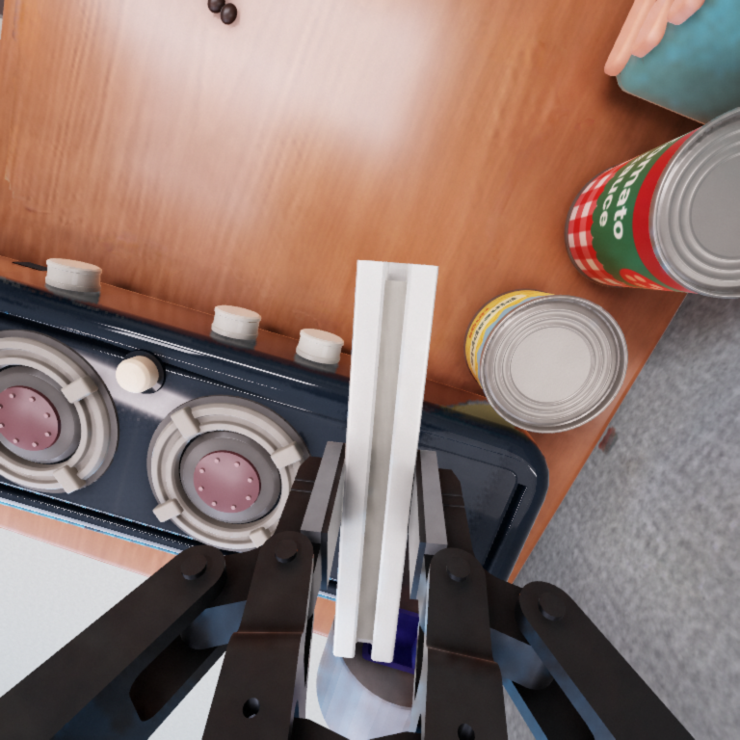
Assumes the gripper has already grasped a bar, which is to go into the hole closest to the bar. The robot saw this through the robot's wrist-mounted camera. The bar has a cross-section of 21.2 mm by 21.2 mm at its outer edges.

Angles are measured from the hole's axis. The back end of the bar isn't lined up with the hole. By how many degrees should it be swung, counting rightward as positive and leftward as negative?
+11°

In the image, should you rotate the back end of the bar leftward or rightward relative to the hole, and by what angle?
Rightward, 11°

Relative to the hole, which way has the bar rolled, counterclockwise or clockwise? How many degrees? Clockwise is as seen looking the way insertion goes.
1° counterclockwise

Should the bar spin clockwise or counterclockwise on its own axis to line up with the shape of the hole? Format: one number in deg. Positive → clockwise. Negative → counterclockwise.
+1

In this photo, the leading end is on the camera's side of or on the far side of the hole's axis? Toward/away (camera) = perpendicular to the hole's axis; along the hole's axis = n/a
Camera's side

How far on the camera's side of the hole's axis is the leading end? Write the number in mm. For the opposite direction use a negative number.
+10.1

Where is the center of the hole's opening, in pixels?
(397, 635)

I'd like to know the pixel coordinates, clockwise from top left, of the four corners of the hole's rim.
(372, 604), (423, 619), (426, 672), (367, 654)

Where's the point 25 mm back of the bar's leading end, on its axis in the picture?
(369, 576)

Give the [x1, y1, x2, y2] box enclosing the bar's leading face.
[332, 604, 393, 663]

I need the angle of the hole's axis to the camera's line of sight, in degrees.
44

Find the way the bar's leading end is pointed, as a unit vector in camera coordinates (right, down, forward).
[-0.07, 0.96, 0.27]

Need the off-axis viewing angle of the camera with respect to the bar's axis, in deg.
41

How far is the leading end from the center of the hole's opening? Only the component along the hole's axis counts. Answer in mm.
4.8 mm

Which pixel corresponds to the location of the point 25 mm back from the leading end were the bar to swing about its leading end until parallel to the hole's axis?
(383, 579)

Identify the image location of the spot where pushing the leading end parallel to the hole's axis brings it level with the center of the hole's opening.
(361, 641)
